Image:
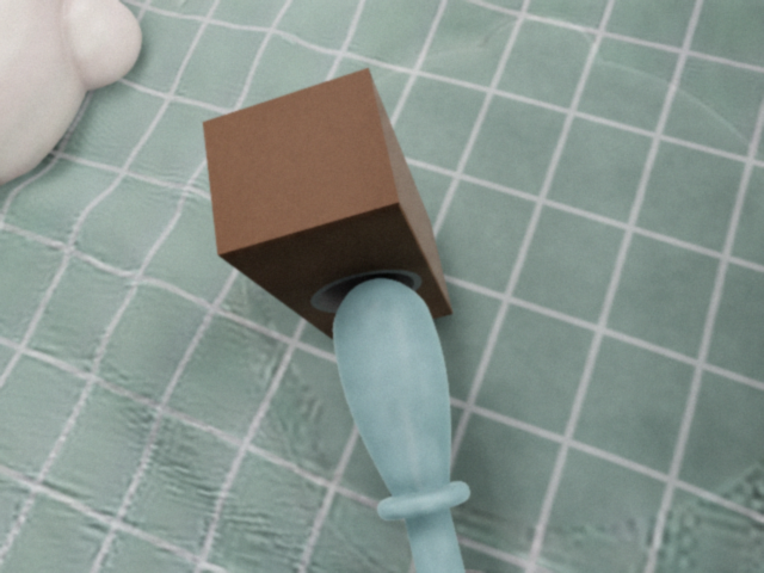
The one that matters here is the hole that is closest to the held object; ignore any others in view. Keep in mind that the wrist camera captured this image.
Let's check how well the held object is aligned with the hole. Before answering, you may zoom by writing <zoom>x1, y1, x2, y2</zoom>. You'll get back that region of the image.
<zoom>130, 103, 600, 573</zoom>
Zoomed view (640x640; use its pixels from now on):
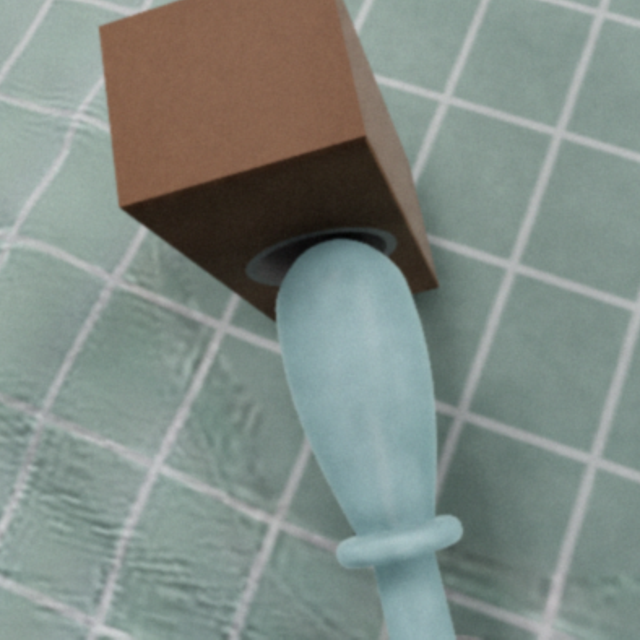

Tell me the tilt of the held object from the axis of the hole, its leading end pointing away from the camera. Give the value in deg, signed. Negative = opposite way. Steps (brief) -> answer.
If it were straight, the held object would be seen about 69° from end-on
It's seen about 75° from end-on
Its tail end leans 75 - 69 = 6° away from the camera, so its leading end points towards the camera
=> -6

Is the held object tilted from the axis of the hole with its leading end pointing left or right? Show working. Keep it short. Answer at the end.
Leading end at (328, 242)
50 mm back along its center line: (379, 461)
If it were straight, that would be at (372, 461)
The difference has a component of 6.8 px right
At about 4.73 px/mm, that's 6.8 / 4.73 = 1.4 mm
Its tail end leans asin(1.4 / 50) = 2° that way, so its leading end points left
=> left

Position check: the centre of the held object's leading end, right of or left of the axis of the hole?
right

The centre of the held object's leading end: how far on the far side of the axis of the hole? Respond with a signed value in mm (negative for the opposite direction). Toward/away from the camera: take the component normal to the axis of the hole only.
-16.8

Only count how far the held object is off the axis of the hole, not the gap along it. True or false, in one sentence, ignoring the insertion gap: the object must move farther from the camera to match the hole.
True, it must move farther from the camera.
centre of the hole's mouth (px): (321, 258)
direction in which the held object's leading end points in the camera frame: [-0.22, -0.94, 0.25]
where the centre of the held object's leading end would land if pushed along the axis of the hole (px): (326, 232)
